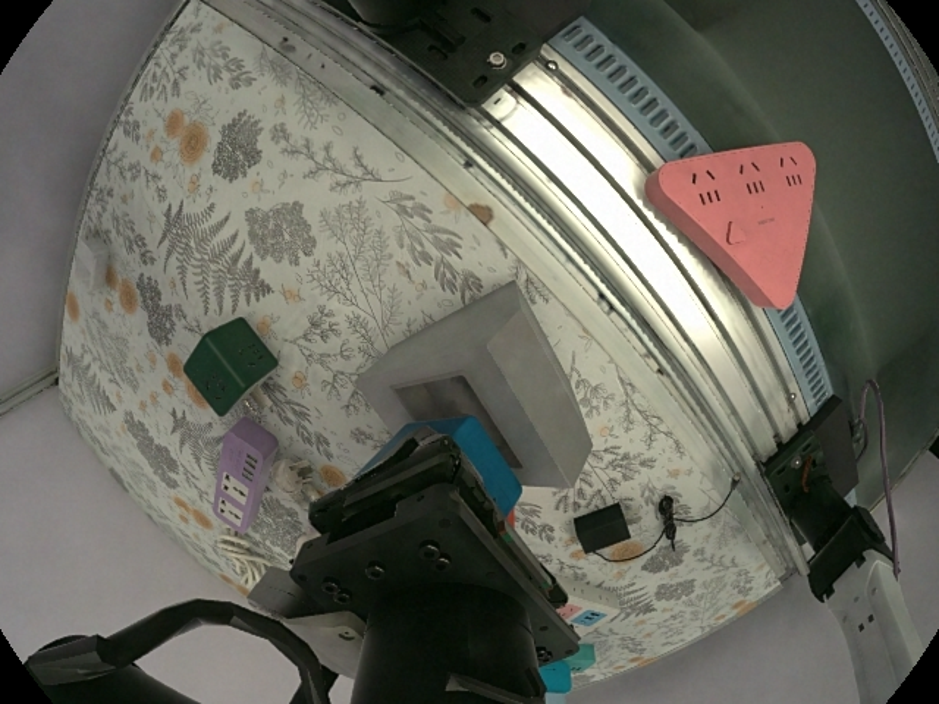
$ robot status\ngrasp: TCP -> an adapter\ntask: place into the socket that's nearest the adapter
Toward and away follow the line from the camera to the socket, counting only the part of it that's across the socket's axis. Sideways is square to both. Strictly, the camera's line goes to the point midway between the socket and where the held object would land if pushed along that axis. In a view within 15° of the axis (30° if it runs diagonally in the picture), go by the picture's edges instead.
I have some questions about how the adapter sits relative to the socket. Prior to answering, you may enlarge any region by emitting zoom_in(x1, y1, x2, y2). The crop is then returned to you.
zoom_in(320, 300, 610, 590)
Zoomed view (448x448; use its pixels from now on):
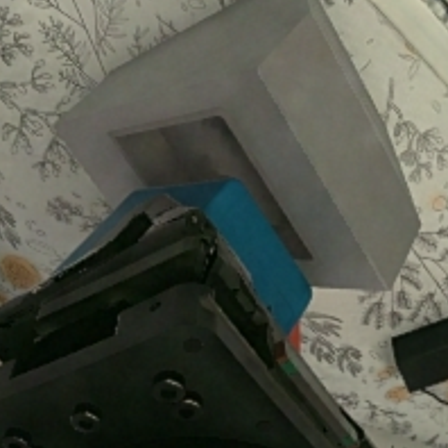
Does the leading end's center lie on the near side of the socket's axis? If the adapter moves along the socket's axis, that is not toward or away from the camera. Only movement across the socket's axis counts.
No
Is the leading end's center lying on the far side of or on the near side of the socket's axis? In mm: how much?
14.3 mm to the far side
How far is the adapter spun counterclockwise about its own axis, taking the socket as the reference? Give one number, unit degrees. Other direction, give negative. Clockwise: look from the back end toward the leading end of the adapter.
+1
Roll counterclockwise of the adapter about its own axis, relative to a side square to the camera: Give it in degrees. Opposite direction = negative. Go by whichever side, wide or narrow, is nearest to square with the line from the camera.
-31
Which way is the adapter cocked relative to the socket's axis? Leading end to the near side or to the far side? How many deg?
1 deg to the far side
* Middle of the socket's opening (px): (208, 197)
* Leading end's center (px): (224, 237)
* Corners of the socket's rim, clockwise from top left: (114, 137), (221, 114), (315, 260), (200, 255)
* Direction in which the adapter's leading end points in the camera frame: [0.53, -0.53, 0.67]
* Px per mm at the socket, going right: 2.7
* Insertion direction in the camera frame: [0.53, -0.55, 0.65]
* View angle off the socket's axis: 60 deg
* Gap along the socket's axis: 1.4 mm
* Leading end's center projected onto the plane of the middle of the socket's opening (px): (226, 235)
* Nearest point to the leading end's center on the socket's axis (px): (206, 199)
